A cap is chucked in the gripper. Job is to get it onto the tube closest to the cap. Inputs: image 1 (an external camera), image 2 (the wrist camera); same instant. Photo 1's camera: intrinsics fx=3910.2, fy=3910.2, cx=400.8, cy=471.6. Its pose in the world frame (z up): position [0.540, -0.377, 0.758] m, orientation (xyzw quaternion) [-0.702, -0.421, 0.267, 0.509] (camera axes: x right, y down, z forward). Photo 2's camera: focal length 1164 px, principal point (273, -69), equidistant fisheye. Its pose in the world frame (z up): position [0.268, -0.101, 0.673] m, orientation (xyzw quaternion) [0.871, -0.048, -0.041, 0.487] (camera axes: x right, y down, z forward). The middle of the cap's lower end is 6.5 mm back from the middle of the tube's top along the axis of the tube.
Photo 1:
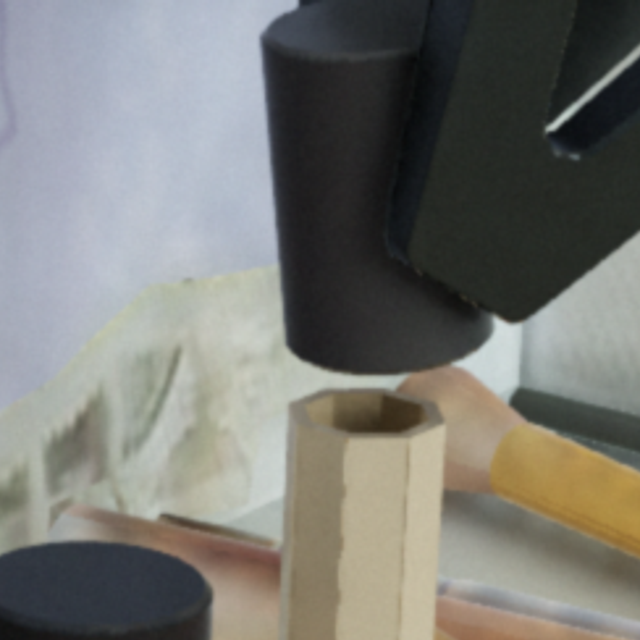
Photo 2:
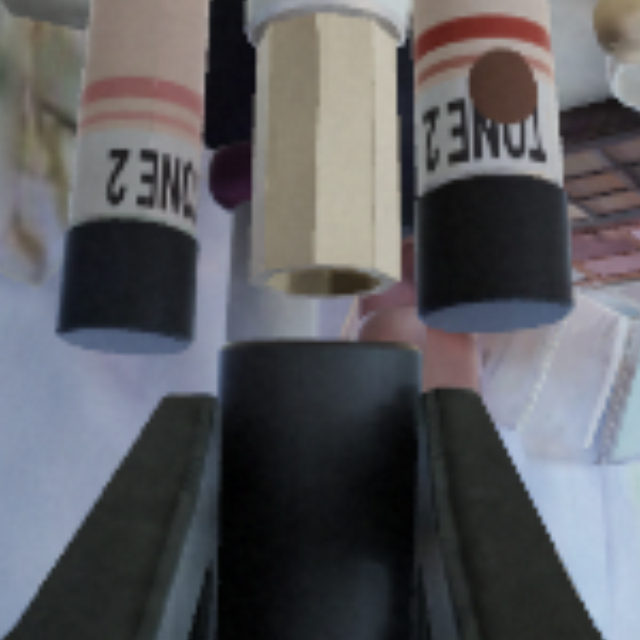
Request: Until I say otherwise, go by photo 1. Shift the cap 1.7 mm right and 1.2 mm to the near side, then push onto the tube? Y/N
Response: No. That move goes the wrong way. Swing the cap's rear end 7° right and 3° to the far side, pivoting on its leading end. Move the cap 1.7 mm left and 1.2 mm to the near side. Then slide it straight on.

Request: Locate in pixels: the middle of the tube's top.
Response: (367, 412)

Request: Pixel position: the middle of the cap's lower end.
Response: (390, 339)

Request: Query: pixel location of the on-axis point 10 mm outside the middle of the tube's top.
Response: (373, 305)

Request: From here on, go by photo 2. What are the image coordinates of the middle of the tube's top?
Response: (325, 283)

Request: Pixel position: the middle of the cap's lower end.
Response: (320, 345)

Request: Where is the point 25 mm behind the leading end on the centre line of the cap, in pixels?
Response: (315, 612)

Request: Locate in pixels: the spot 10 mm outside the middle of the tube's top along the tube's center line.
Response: (324, 386)

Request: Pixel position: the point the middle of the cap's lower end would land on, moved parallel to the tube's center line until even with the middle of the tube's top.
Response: (321, 277)

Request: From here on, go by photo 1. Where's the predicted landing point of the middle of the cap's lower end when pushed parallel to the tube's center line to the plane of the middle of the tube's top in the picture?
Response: (386, 409)

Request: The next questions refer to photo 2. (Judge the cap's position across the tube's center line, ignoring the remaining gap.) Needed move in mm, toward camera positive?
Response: -2.1 mm

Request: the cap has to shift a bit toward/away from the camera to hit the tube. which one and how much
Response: away, 2.1 mm
